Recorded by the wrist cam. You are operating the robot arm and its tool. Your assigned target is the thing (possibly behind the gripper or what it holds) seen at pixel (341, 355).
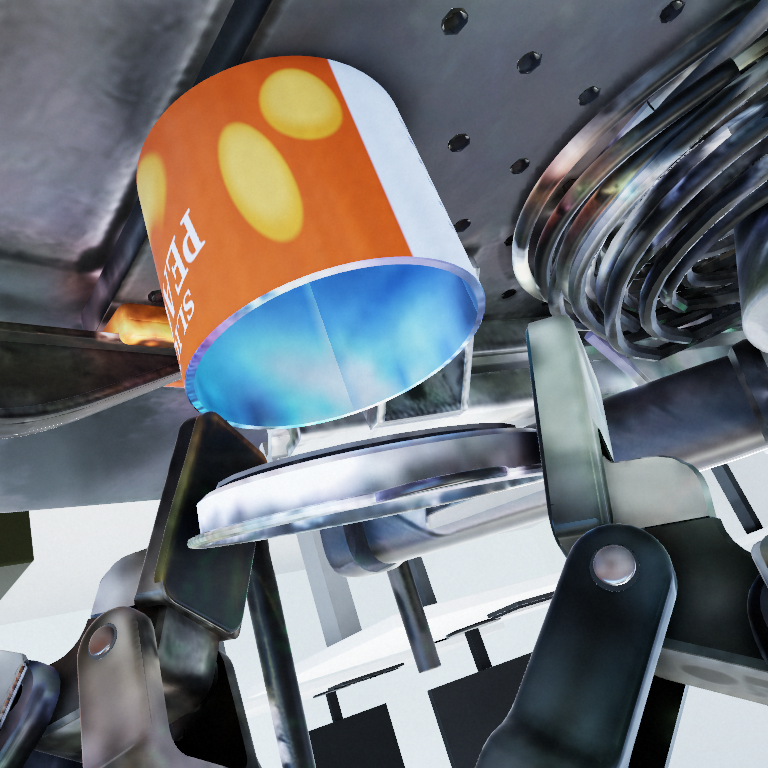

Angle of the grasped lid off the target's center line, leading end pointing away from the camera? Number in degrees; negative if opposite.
-11
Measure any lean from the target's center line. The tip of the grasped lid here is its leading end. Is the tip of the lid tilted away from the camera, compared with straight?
No
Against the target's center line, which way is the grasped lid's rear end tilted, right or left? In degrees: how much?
left, 7°
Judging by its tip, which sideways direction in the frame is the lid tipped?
Right
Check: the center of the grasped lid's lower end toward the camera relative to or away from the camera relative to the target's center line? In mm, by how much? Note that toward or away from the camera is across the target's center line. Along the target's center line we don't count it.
toward, 12.4 mm
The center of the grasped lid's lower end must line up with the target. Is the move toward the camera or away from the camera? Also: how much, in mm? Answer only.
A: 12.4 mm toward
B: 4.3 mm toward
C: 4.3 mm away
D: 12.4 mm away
D
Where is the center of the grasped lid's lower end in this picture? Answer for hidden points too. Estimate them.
(368, 460)
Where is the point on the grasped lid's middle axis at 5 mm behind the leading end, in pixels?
(374, 488)
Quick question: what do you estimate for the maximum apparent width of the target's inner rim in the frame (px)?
297 px
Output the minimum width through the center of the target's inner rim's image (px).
137 px
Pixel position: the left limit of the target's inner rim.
(200, 402)
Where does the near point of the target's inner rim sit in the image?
(315, 276)
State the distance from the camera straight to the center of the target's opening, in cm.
14.2 cm
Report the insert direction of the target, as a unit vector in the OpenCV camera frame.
[-0.31, -0.86, 0.40]
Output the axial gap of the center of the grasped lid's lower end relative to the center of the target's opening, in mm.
27.6 mm
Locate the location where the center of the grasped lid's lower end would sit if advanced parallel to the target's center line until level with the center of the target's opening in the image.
(325, 329)
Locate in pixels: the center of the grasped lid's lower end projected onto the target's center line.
(382, 476)
